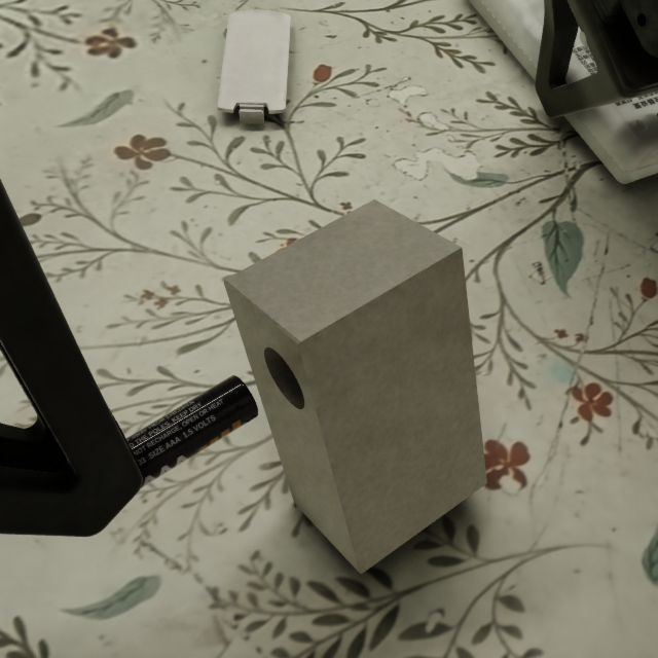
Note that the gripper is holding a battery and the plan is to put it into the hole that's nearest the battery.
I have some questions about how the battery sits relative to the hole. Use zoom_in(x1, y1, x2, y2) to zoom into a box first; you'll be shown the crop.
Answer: zoom_in(100, 220, 400, 520)
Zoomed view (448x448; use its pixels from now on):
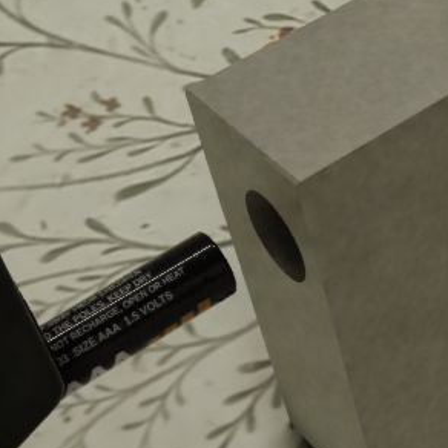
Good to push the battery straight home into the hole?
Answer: Yes. It's lined up and straight, so push it straight in.
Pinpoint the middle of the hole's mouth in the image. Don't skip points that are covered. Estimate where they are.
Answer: (275, 236)
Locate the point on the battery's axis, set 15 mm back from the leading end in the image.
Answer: (130, 314)
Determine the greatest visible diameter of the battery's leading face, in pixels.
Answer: 72
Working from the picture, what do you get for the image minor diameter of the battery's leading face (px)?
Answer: 17
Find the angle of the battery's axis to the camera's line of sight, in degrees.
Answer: 76
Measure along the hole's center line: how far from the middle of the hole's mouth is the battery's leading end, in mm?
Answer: 9 mm
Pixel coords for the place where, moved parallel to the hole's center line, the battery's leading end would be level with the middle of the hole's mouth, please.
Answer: (273, 228)
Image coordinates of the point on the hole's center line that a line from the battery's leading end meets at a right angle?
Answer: (222, 267)
